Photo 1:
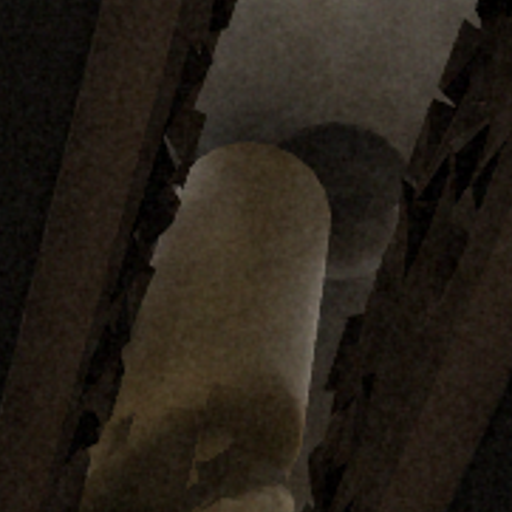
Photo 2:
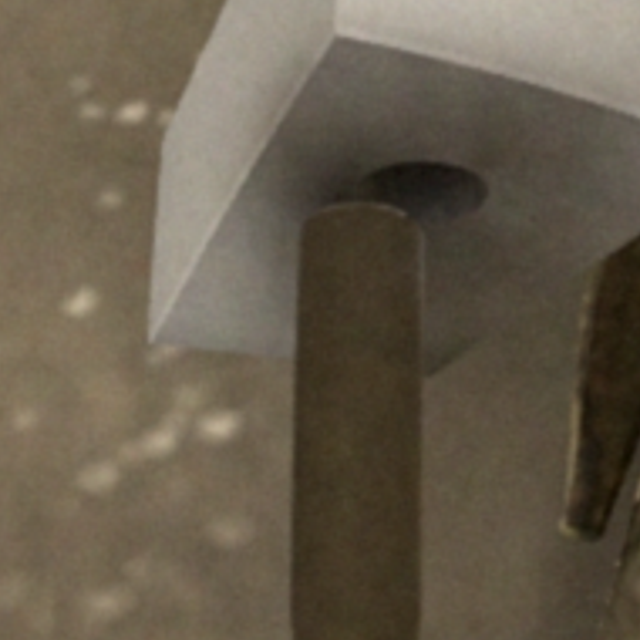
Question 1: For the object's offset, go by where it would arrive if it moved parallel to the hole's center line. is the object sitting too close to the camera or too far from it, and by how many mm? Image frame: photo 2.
too far from the camera, 2 mm
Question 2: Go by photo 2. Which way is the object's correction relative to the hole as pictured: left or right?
Right
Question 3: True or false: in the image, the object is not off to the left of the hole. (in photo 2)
False
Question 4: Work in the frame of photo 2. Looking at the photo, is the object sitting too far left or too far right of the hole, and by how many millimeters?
Too far left, 5 mm
